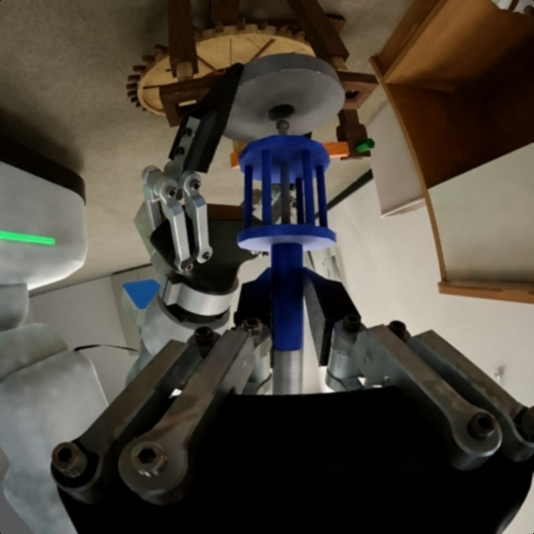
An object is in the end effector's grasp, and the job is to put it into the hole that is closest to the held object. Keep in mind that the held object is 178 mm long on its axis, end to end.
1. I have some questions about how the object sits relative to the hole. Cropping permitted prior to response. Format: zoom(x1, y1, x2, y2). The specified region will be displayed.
zoom(240, 80, 340, 180)
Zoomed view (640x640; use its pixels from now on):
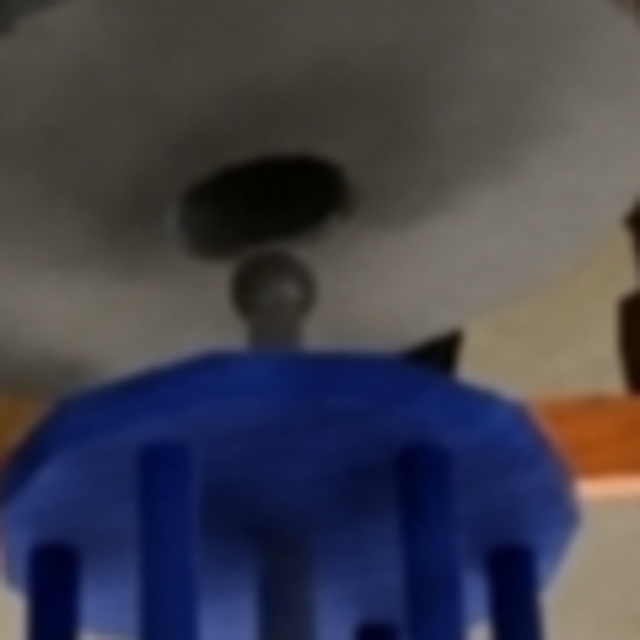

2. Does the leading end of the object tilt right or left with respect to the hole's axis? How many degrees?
10° right

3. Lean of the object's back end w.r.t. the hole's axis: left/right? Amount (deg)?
10° left

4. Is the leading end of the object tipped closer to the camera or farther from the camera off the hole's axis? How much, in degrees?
7° farther

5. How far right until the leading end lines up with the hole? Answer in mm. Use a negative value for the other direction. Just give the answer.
0.6

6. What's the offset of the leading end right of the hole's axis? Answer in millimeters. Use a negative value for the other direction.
-0.6
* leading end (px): (271, 258)
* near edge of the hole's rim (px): (250, 163)
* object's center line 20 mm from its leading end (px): (279, 434)
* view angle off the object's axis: 53°
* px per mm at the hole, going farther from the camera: 5.4
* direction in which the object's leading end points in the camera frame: [-0.01, -1.00, 0.08]
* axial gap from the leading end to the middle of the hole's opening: 5.4 mm
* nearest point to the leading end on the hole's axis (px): (277, 255)
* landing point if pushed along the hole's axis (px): (258, 213)
